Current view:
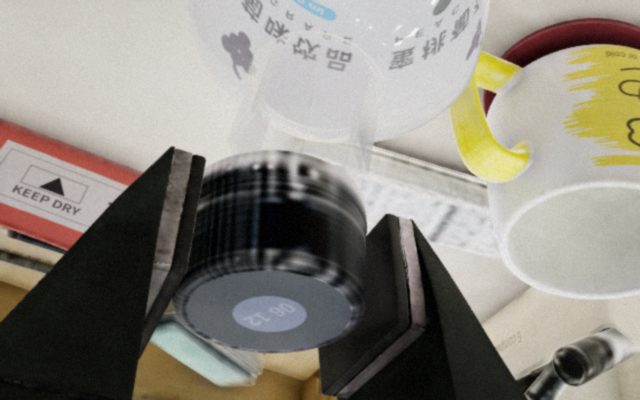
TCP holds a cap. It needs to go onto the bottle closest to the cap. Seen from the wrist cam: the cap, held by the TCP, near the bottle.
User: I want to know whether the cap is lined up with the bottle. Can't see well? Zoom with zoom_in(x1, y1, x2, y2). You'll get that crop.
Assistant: zoom_in(130, 80, 450, 400)
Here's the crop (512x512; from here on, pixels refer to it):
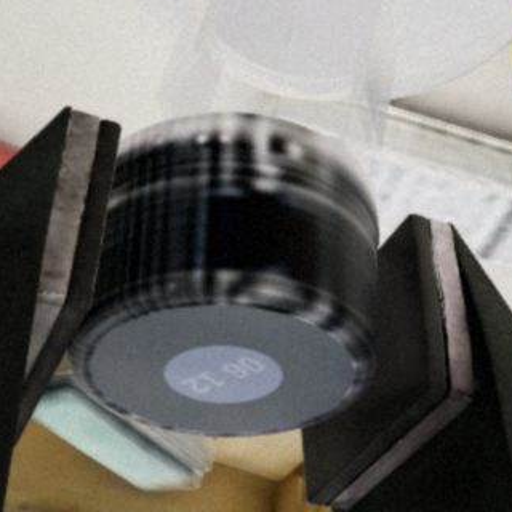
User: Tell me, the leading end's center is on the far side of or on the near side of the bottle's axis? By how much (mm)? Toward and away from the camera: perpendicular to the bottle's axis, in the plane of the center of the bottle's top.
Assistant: Far side, 2 mm
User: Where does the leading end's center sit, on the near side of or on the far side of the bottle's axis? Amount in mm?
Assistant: Far side, 2 mm
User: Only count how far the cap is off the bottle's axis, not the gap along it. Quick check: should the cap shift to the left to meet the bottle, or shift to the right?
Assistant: It should shift to the right.
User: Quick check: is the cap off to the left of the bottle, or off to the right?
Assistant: It's off to the left.
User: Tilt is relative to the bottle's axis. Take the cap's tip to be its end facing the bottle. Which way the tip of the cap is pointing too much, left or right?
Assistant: It points too much to the left.
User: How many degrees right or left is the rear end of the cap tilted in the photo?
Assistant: 10° right.
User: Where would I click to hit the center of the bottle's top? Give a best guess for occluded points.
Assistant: (267, 125)
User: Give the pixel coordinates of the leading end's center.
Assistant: (230, 208)
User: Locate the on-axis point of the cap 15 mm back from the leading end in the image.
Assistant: (224, 328)
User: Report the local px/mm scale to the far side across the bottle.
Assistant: 5.9
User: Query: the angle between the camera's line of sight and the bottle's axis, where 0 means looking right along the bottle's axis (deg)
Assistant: 48°
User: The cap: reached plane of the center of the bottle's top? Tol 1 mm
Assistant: No
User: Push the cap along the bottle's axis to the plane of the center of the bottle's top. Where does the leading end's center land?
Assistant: (252, 132)
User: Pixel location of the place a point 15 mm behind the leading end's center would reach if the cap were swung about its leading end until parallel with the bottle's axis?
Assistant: (197, 324)
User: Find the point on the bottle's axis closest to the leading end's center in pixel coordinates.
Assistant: (246, 201)
